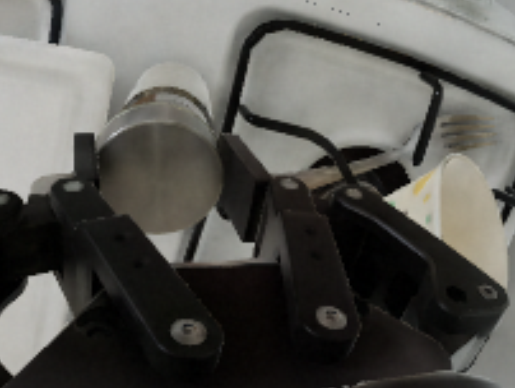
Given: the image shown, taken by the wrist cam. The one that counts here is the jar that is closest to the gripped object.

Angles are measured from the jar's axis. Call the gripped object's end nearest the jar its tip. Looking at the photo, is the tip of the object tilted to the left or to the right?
To the left.

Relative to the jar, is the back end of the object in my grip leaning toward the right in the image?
Yes

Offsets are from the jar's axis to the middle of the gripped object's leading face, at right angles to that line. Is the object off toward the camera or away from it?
toward

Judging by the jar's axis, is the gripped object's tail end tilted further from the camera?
yes

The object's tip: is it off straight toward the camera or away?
Toward, by 8°.

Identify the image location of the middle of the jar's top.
(162, 145)

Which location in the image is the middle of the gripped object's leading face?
(156, 161)

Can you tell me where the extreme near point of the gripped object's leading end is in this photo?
(168, 102)

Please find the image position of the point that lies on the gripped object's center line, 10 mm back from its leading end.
(157, 176)

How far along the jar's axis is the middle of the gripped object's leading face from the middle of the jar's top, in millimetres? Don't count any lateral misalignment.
Unclear at this size: probably 18 to 38 mm. A closer look would settle it.

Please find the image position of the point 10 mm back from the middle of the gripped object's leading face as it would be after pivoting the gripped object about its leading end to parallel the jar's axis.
(154, 172)

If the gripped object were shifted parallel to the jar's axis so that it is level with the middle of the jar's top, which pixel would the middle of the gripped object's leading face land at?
(160, 140)

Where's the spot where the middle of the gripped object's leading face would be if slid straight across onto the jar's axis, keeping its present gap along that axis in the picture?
(158, 167)
